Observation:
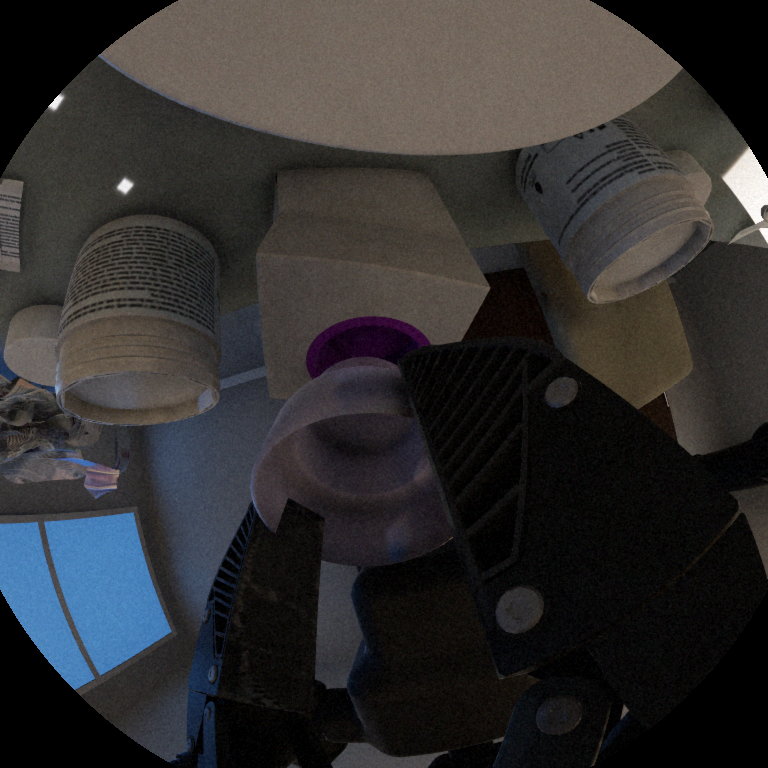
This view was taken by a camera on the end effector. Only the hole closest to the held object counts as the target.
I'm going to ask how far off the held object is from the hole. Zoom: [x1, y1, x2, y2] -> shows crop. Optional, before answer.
[200, 250, 570, 620]
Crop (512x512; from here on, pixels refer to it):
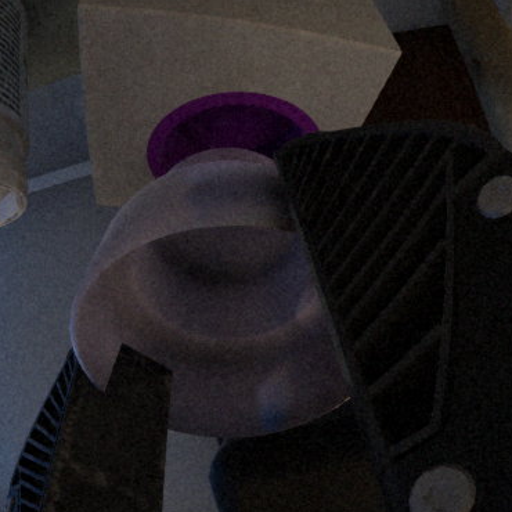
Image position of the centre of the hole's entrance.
(235, 159)
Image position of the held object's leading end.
(227, 217)
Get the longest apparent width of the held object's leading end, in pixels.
148
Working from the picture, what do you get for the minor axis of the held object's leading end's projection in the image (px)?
129
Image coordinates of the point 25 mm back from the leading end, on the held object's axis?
(228, 266)
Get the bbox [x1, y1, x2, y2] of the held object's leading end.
[153, 146, 300, 276]
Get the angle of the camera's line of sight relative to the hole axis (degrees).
50
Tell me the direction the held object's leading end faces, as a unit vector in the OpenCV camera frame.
[-0.07, -0.43, 0.90]
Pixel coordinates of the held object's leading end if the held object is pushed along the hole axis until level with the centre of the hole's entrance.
(225, 168)
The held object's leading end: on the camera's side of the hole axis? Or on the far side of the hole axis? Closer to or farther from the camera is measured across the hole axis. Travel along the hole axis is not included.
far side
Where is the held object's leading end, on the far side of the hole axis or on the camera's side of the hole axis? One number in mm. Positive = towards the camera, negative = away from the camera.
-4
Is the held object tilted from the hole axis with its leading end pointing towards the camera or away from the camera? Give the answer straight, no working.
away
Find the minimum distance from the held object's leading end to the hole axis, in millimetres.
5
